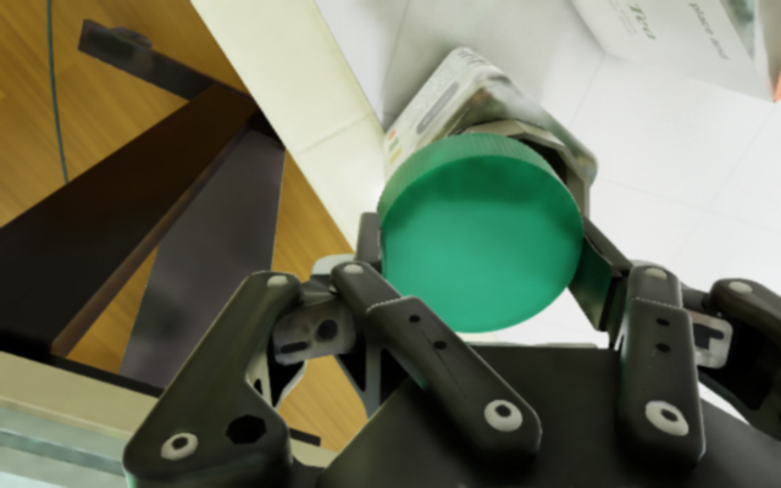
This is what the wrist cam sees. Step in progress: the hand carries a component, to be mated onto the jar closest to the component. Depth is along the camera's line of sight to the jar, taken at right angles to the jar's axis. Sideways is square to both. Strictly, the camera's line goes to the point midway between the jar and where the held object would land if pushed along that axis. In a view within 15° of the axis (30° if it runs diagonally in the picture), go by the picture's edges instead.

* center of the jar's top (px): (508, 215)
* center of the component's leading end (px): (468, 224)
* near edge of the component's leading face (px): (427, 144)
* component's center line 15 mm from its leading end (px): (476, 245)
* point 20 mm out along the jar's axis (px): (523, 241)
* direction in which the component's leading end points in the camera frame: [-0.03, -0.50, 0.87]
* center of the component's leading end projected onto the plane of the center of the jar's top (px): (466, 218)
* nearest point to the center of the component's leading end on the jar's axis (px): (512, 220)
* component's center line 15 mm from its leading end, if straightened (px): (477, 244)
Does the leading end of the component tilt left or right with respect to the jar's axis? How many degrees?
1.0° right
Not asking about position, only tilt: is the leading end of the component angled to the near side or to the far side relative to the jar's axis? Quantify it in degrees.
1.0° to the near side
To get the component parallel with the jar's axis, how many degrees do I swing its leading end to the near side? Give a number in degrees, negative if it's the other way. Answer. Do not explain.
-1.0
